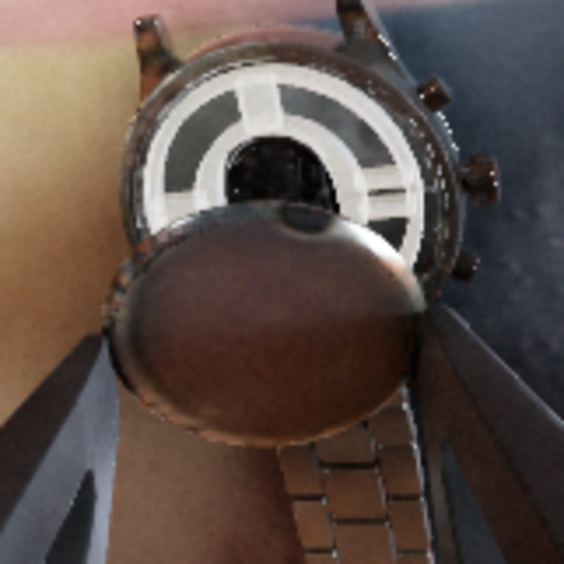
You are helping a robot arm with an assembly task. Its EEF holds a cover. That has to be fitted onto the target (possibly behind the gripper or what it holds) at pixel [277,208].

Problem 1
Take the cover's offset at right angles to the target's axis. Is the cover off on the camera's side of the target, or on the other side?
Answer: the other side
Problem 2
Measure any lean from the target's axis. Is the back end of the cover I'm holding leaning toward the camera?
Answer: No.
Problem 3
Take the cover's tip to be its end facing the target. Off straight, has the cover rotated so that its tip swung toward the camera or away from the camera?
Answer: Toward the camera
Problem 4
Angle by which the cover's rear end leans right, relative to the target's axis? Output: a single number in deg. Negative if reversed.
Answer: +16
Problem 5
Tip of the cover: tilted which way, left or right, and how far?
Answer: 16° to the left
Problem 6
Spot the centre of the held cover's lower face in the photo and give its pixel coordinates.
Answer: [264, 326]
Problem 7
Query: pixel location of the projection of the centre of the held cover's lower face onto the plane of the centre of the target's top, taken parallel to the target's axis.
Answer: [275, 297]
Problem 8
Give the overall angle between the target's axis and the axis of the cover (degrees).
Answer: 17
